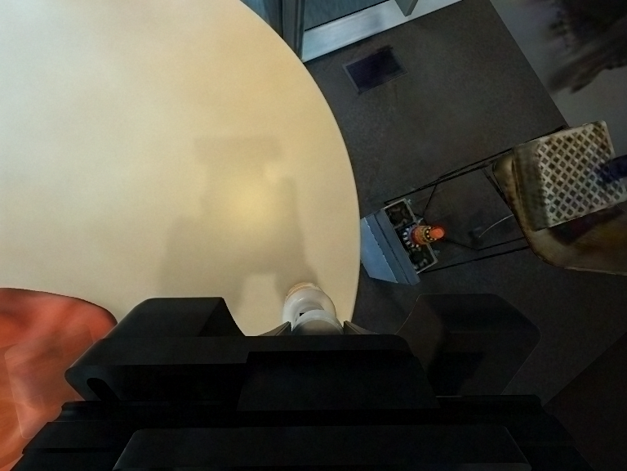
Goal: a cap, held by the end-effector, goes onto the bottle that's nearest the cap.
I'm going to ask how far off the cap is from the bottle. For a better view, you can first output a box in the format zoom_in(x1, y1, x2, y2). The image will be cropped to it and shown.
zoom_in(260, 280, 370, 390)
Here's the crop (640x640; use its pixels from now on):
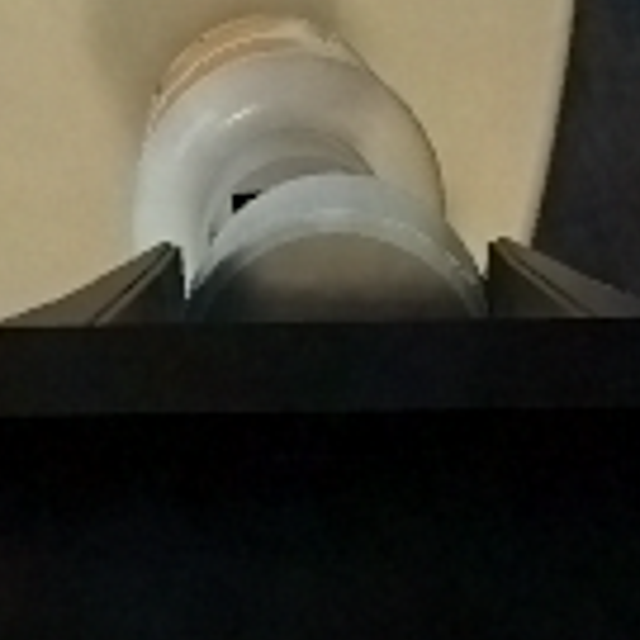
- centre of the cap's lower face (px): x=338, y=319
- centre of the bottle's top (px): x=302, y=256
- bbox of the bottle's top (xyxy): [204, 155, 399, 359]
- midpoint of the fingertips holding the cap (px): x=325, y=269
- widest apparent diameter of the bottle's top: 207 px
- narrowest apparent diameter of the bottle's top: 193 px
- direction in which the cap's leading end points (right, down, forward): [0.02, -0.02, 1.00]
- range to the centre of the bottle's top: 20.7 cm
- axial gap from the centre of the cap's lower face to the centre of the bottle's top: 34.8 mm
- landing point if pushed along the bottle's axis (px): x=312, y=240
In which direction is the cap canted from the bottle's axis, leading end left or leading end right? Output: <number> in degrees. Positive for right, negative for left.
8.6
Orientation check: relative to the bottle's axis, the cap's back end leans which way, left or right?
left
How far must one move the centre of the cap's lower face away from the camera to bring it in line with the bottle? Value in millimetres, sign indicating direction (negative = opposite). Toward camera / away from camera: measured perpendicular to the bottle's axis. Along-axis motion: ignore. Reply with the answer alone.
1.7
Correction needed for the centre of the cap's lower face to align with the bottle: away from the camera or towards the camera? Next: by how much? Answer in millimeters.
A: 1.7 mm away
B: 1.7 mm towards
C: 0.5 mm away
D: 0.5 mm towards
A
